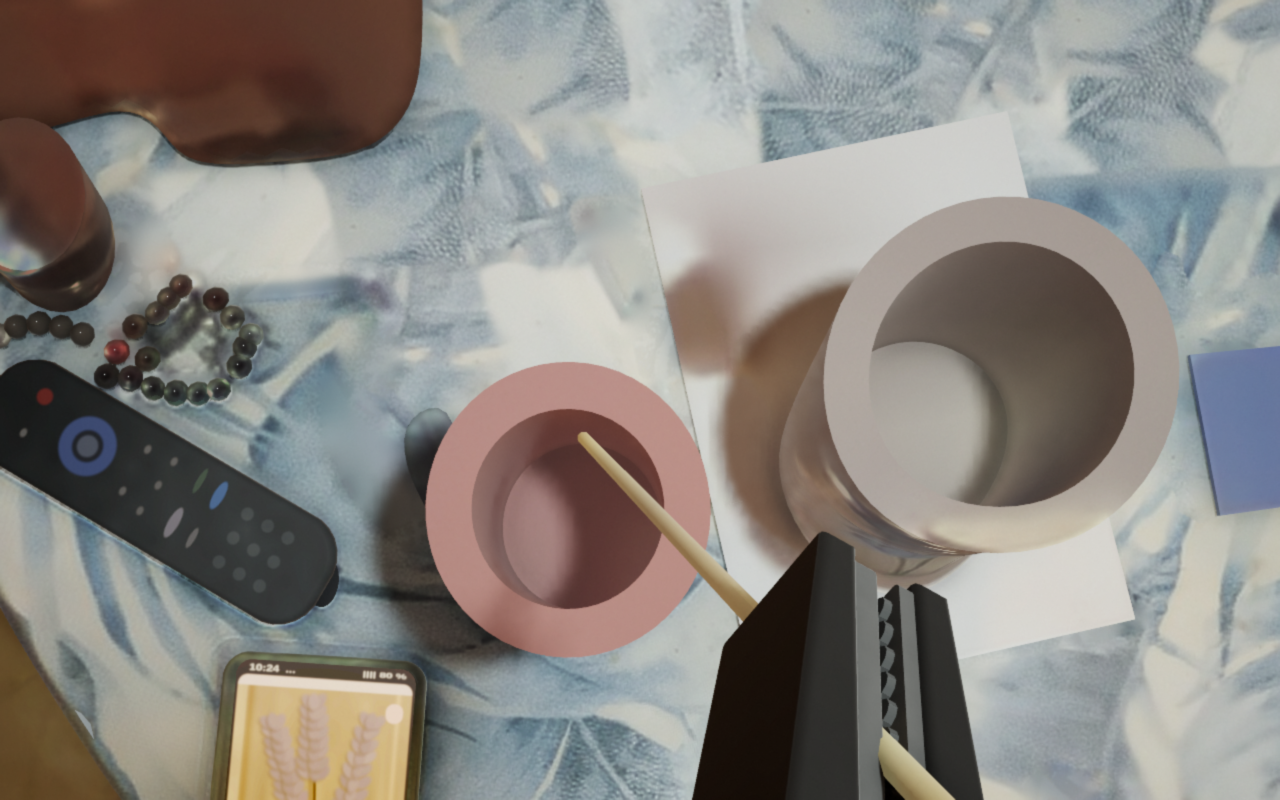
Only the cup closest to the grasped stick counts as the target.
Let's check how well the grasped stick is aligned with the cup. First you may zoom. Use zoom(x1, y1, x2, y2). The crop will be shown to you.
zoom(330, 200, 810, 680)
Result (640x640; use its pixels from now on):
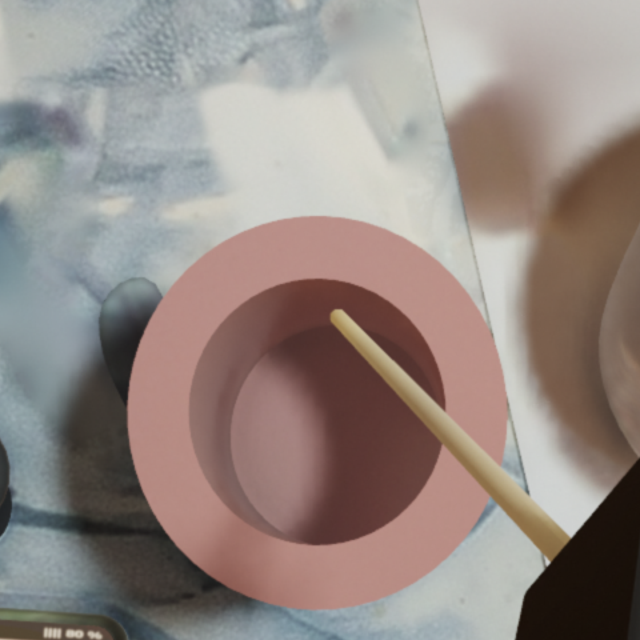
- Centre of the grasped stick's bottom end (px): (338,317)
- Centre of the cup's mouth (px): (318,410)
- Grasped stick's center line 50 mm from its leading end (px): (372,353)
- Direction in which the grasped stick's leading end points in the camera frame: [-0.15, -0.10, 0.98]
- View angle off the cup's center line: 3°
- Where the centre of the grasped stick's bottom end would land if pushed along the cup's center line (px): (342,325)
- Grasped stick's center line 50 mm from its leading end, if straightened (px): (326,295)

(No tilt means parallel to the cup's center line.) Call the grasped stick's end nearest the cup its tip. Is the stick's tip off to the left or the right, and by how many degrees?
The left, 9°

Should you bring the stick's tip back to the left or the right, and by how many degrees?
The right, 9°

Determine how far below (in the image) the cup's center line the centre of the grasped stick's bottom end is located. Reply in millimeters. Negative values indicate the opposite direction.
-17.6

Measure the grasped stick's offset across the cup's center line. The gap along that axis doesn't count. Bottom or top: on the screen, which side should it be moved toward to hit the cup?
bottom

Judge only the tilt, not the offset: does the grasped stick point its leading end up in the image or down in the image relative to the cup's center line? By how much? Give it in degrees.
Up, 11°

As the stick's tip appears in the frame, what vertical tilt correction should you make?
Tip tilted down

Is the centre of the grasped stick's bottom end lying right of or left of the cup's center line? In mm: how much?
Right, 5.0 mm

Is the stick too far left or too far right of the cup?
right
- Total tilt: 15°
